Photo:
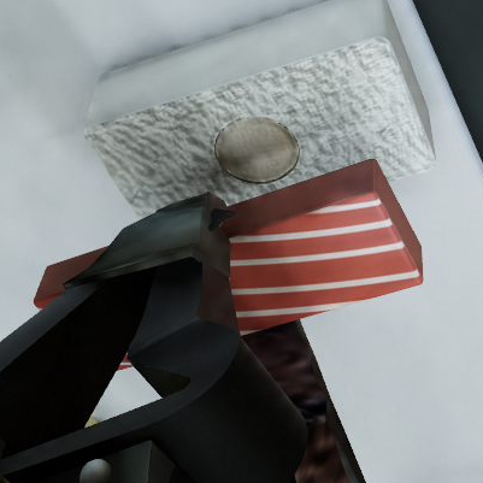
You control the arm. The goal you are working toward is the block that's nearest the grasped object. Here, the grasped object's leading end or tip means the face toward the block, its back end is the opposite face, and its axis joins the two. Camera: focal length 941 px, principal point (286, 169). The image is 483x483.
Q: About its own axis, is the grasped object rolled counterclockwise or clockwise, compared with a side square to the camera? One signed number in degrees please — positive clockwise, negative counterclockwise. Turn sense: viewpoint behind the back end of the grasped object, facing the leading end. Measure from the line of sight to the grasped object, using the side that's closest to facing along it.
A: -35
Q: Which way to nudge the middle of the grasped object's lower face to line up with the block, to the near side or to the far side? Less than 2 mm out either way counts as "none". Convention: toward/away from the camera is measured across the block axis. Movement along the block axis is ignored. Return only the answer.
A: near side
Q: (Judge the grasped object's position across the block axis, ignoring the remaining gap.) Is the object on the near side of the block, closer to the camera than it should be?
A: No
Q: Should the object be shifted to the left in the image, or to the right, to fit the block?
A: It should be shifted to the right.
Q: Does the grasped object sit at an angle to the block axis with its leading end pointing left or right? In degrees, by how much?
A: 1 deg right
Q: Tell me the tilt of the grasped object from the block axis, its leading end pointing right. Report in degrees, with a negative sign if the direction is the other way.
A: 1
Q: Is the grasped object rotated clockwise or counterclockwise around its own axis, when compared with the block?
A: counterclockwise
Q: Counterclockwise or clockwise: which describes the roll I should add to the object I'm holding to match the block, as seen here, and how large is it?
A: Clockwise, 4°.
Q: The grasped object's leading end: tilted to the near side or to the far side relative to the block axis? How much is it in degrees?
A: 1 deg to the far side
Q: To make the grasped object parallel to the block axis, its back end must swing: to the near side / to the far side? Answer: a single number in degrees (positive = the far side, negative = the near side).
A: 1
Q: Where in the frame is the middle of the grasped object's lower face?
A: (228, 256)
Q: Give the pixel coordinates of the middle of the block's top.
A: (260, 150)
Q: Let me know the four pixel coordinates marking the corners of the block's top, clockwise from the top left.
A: (79, 130), (385, 33), (438, 170), (157, 247)
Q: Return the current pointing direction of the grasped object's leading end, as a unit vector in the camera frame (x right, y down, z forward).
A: [0.06, -0.62, 0.78]
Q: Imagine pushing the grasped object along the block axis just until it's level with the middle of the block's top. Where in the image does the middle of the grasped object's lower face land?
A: (238, 173)
